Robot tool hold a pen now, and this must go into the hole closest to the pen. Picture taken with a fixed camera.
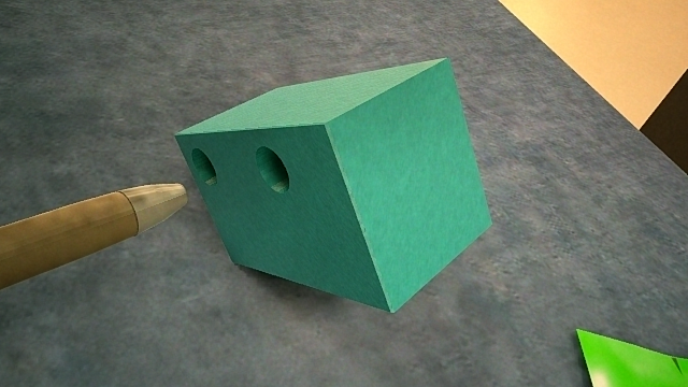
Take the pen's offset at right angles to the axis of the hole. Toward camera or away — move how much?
7.3 mm away from the camera.

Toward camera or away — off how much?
7.3 mm toward the camera.

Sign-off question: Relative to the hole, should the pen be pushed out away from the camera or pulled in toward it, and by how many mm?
Out away from the camera, 7.3 mm

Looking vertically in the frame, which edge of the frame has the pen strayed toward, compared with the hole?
The top edge

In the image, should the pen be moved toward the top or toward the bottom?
Bottom

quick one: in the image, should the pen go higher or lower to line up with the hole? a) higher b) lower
b

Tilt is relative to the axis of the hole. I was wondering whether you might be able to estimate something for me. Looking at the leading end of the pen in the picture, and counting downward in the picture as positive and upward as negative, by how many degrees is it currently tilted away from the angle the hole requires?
+7°

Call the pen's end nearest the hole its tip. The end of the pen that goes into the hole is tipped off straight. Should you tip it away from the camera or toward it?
toward

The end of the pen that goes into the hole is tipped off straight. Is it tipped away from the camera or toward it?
away

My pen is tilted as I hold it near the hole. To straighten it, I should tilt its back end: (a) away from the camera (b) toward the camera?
a
